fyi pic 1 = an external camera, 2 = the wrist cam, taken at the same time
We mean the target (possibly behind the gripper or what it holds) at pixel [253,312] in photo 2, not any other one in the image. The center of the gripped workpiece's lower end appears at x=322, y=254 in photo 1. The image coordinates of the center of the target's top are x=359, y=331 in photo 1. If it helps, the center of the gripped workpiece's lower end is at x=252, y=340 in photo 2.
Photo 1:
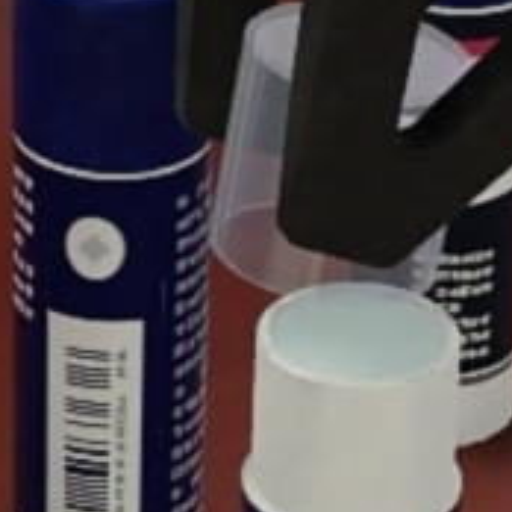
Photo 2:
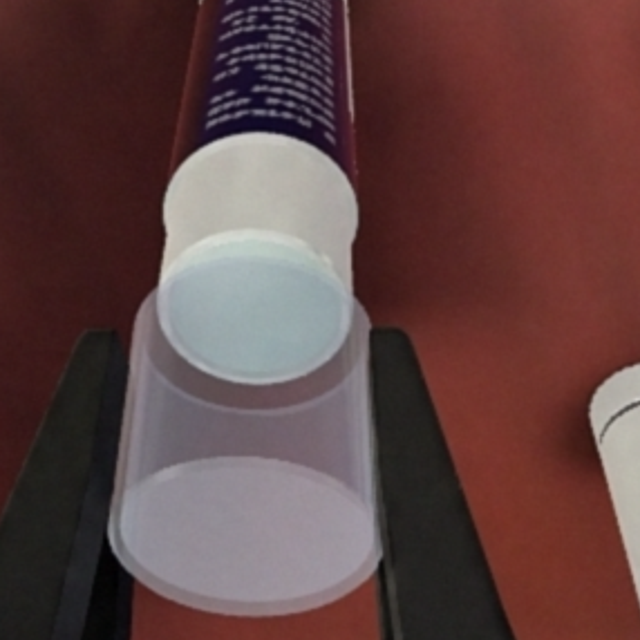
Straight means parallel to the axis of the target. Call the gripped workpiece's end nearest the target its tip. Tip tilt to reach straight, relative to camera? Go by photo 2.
9° away from the camera.
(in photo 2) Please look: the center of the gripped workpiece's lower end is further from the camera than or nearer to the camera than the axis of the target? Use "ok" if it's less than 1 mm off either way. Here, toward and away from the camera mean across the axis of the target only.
Nearer
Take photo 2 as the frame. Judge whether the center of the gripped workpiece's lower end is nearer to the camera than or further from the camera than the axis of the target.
Nearer
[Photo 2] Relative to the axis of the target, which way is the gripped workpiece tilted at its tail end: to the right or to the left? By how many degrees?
1 degree right
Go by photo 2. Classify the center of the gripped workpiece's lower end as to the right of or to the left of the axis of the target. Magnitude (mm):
0.0 mm
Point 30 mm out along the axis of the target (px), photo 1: x=370, y=91
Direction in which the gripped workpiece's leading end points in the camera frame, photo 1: [-0.23, 0.86, 0.45]
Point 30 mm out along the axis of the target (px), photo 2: x=241, y=511
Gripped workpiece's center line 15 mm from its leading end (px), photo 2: x=248, y=457
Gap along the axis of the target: 10.5 mm
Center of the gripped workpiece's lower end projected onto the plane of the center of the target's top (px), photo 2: x=256, y=279
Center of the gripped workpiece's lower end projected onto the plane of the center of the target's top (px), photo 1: x=319, y=337
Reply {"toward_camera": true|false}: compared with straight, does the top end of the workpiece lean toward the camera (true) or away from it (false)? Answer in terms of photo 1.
{"toward_camera": false}
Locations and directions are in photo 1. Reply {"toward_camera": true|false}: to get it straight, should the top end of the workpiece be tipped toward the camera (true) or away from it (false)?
{"toward_camera": true}
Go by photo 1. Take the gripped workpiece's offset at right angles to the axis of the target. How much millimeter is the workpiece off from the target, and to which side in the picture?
4.3 mm to the left
